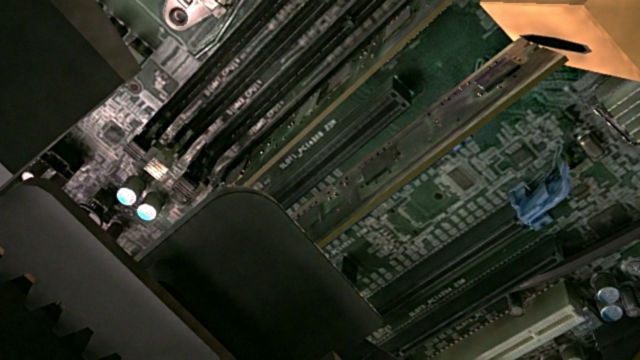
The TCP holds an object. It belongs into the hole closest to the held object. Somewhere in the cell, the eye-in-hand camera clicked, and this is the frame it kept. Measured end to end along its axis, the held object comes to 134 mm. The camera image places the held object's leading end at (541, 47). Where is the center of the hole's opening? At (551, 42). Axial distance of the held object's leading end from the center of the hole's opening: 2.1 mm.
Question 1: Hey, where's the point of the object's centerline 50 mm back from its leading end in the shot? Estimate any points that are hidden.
(374, 176)

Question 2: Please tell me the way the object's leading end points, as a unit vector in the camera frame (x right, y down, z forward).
[0.77, -0.61, -0.18]

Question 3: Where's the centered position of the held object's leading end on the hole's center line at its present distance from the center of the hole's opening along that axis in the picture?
(544, 49)

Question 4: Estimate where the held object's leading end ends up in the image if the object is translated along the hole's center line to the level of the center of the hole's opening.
(548, 40)

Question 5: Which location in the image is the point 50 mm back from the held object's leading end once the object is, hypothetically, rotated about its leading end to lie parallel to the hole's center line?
(393, 199)

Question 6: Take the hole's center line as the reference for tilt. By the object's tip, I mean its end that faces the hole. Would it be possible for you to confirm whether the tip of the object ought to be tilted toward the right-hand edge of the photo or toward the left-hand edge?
It ought to be tilted toward the left-hand edge.

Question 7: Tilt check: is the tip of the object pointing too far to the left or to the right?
right

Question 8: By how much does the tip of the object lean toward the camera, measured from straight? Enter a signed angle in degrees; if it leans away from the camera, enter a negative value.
3°

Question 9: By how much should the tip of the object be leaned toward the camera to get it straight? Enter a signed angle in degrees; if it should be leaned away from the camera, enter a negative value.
-3°
